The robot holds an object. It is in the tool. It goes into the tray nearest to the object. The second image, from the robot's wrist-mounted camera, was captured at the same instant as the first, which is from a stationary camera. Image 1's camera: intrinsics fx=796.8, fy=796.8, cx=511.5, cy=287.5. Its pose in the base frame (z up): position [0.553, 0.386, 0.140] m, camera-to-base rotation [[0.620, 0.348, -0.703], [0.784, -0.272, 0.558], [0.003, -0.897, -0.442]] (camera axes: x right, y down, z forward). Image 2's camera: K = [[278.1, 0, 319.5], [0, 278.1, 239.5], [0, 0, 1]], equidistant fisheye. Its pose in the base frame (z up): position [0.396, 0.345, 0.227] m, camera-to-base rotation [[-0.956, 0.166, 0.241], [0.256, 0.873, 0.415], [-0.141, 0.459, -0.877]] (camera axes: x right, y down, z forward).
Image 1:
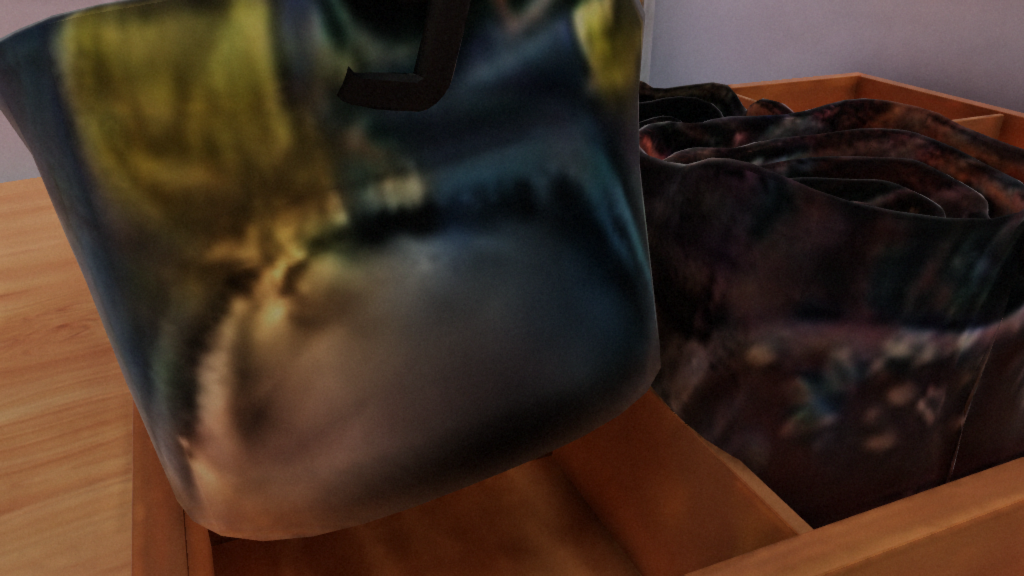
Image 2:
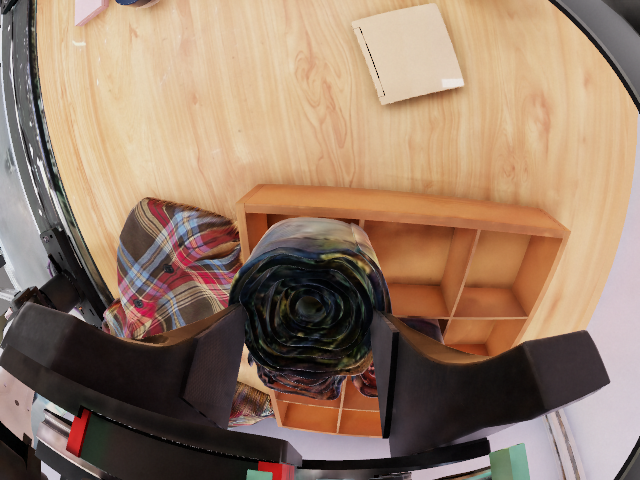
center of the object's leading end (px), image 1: (403, 359)
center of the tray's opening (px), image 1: (442, 443)
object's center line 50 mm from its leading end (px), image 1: (326, 66)
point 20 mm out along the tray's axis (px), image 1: (438, 339)
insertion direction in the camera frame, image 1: [0.00, 0.90, 0.44]
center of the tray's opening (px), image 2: (302, 266)
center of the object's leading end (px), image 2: (315, 272)
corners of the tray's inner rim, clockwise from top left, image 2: (245, 211), (361, 218), (352, 312), (256, 301)
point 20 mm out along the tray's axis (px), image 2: (296, 281)
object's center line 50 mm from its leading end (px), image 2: (311, 312)
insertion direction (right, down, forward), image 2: [0.14, -0.46, 0.88]
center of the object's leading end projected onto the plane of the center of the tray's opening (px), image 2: (318, 264)
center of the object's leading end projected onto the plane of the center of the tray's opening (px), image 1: (407, 409)
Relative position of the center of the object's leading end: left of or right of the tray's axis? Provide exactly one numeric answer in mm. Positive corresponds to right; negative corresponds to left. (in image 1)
-5.8
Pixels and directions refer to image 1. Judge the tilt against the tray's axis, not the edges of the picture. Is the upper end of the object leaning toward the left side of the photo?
Yes
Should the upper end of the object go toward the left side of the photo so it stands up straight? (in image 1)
No
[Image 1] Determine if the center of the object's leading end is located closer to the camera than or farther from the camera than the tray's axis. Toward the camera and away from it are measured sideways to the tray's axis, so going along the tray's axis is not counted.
farther
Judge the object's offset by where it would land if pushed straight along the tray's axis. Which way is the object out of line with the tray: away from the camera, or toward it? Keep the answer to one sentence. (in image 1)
It is out of line away from the camera.
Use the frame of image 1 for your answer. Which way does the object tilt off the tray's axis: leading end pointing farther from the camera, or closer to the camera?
closer
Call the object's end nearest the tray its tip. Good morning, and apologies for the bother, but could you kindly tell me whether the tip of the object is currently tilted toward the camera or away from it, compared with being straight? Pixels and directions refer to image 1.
Toward
